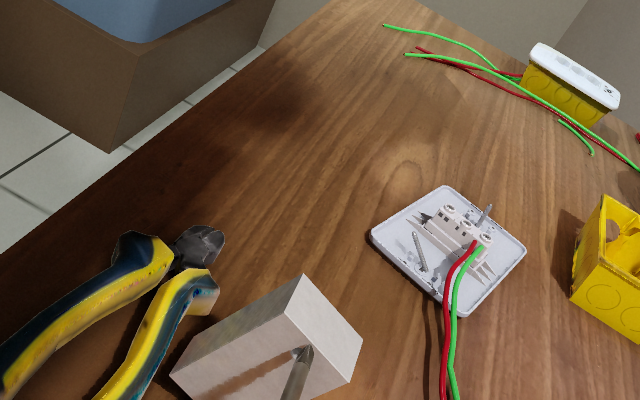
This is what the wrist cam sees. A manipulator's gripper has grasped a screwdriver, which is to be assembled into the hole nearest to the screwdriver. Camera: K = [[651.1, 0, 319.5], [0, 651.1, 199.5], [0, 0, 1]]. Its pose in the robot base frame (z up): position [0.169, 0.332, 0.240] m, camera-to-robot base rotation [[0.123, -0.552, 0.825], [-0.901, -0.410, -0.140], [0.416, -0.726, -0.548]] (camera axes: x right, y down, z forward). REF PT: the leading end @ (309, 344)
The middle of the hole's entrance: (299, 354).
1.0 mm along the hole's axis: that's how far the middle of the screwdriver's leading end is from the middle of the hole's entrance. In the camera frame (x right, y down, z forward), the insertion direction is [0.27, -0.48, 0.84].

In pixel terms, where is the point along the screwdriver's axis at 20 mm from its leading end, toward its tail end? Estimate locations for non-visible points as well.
(297, 377)
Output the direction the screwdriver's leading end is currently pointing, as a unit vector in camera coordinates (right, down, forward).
[0.19, -0.35, 0.92]
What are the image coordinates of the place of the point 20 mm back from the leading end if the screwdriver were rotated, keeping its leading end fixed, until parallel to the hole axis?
(293, 384)
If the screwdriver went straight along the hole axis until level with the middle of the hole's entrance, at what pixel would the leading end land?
(310, 342)
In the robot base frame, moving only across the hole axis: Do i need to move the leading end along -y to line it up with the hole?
no
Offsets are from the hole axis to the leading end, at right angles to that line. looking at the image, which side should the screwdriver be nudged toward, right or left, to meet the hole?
left
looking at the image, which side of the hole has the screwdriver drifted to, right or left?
right
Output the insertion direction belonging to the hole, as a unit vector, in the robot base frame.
[0.99, -0.16, 0.00]
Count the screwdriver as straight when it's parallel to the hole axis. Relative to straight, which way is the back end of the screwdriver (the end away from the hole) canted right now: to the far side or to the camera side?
Camera side
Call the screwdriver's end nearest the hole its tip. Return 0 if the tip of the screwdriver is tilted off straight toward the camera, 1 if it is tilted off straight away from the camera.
1
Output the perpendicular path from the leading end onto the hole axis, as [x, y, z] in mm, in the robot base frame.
[0.2, 1.1, -8.1]
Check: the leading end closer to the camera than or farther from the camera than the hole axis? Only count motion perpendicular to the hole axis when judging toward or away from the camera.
closer
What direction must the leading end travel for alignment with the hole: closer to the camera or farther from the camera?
farther
